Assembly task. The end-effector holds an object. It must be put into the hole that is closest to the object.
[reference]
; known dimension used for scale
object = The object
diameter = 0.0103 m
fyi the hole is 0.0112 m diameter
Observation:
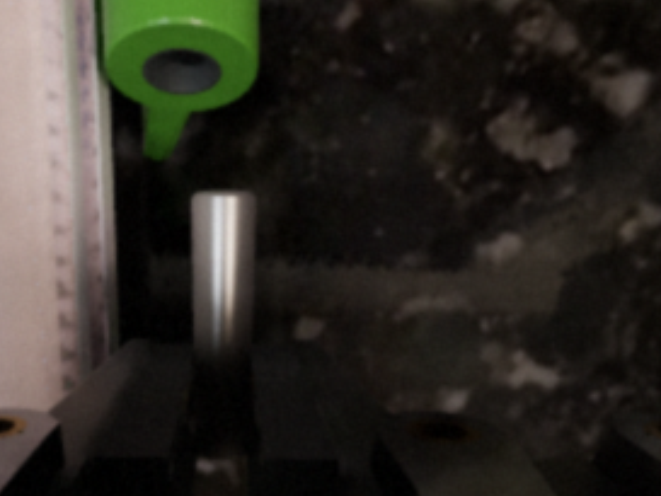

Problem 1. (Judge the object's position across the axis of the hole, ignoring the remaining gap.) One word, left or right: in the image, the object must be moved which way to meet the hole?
left

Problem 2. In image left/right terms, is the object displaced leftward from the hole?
No

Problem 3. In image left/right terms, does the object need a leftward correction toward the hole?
Yes

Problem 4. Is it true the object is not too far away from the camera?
Yes

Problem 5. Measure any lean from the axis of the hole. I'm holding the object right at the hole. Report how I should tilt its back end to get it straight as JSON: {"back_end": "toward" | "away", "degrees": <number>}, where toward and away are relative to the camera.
{"back_end": "toward", "degrees": 14}

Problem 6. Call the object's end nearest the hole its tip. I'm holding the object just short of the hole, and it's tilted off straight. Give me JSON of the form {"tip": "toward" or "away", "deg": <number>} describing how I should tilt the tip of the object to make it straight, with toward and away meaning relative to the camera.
{"tip": "away", "deg": 14}
